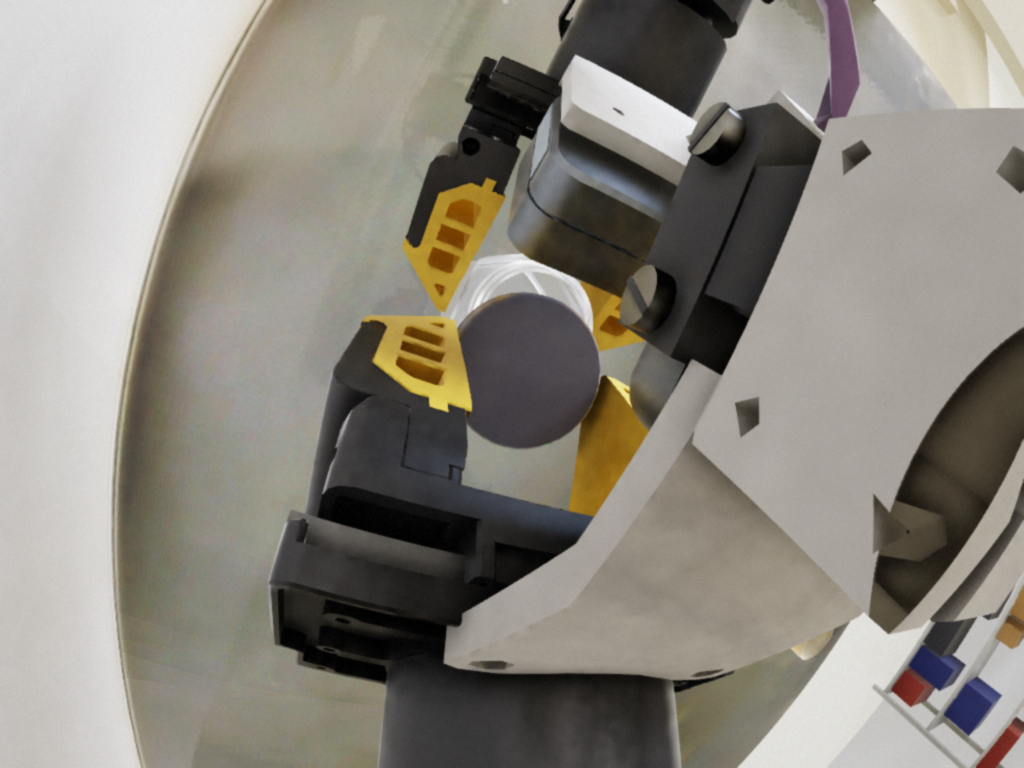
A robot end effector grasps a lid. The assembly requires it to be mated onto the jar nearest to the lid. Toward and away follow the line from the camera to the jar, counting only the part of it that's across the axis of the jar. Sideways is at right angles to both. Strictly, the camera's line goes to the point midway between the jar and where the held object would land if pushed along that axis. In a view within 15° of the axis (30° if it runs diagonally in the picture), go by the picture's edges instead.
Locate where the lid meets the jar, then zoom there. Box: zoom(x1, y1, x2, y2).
zoom(430, 150, 780, 500)
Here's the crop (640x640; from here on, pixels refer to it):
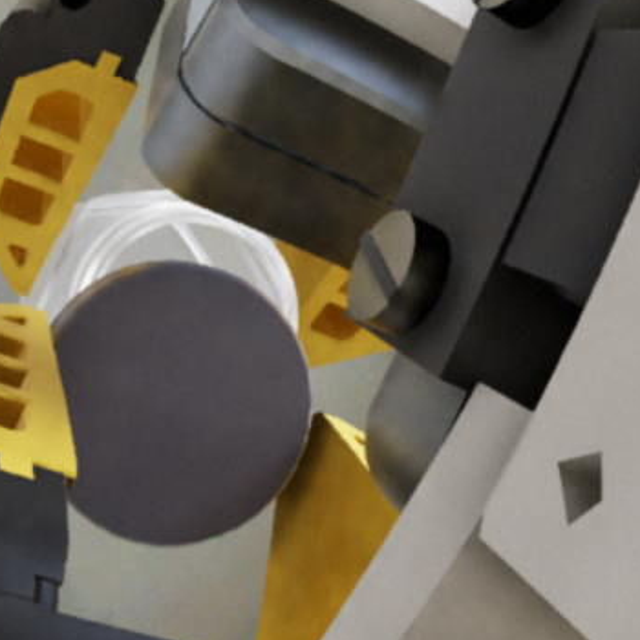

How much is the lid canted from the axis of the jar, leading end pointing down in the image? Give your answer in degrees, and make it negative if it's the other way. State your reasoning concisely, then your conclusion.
Leading end at (167, 401)
10 mm back along its center line: (182, 410)
If it were straight, that would be at (181, 413)
The difference has a component of 3.3 px up in the image
At about 5.98 px/mm, that's 3.3 / 5.98 = 0.6 mm
Its back end leans asin(0.6 / 10) = 3° that way, so its leading end points down in the image
Final answer: 3

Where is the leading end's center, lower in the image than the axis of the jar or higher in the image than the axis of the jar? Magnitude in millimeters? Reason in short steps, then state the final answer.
Leading end at (167, 401), jar at (191, 319)
Gap along the axis ≈ 9.7 mm
Pushed straight on, it lands at (155, 392)
Its miss has a component of 80.4 px down in the image
Scale that way ≈ 5.32 px/mm
Offset = 80.4 / 5.32 = 15.1 mm
Final answer: Lower, 15.1 mm
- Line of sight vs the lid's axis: 17°
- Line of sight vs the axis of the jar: 16°
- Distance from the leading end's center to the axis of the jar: 15.2 mm
